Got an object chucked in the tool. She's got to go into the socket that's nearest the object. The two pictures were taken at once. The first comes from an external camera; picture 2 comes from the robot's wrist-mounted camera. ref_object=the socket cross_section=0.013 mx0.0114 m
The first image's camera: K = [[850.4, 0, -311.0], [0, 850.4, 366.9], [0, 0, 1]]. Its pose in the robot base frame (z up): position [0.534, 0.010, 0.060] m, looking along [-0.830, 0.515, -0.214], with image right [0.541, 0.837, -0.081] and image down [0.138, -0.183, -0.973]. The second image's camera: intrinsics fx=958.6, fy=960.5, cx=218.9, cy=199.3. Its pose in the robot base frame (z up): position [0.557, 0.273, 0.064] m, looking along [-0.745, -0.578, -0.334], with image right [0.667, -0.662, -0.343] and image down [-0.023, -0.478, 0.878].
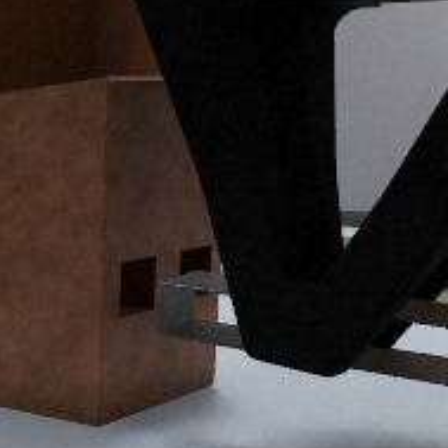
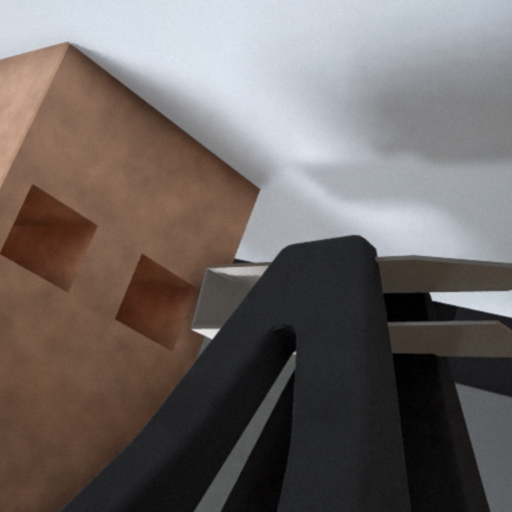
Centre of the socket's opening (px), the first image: (138, 286)
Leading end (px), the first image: (175, 302)
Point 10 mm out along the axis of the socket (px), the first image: (187, 289)
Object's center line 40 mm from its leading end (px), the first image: (432, 340)
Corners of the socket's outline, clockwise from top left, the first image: (120, 262), (156, 255), (154, 309), (119, 318)
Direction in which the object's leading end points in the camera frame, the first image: [-0.55, -0.21, 0.81]
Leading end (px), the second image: (224, 309)
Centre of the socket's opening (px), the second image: (157, 303)
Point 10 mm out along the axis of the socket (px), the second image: (197, 306)
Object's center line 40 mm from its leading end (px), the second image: (443, 306)
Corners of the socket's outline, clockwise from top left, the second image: (141, 253), (197, 288), (172, 351), (114, 319)
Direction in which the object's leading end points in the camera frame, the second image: [-0.69, 0.09, 0.72]
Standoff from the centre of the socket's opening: 10.4 mm
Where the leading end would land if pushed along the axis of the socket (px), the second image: (182, 305)
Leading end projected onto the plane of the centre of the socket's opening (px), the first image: (124, 298)

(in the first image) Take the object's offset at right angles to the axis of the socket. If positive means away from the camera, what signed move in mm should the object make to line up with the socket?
+4.6 mm

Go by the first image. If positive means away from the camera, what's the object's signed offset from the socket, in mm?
-4.6 mm

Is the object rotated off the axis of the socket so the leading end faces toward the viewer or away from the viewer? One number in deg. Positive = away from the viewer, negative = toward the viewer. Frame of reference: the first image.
-1

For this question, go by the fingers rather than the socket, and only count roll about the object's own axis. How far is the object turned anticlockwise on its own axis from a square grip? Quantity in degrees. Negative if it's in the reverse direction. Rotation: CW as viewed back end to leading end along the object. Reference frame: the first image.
7

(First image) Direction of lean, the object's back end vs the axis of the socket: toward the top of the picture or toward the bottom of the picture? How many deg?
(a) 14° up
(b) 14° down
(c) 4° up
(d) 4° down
d

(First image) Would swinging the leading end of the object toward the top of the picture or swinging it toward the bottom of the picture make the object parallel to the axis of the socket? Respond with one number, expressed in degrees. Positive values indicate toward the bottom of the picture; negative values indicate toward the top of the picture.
4

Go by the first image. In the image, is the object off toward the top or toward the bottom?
Bottom

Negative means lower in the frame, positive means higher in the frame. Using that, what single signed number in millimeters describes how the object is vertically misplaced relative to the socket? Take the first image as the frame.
-2.6 mm

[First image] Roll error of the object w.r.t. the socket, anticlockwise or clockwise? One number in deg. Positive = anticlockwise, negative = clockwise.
5
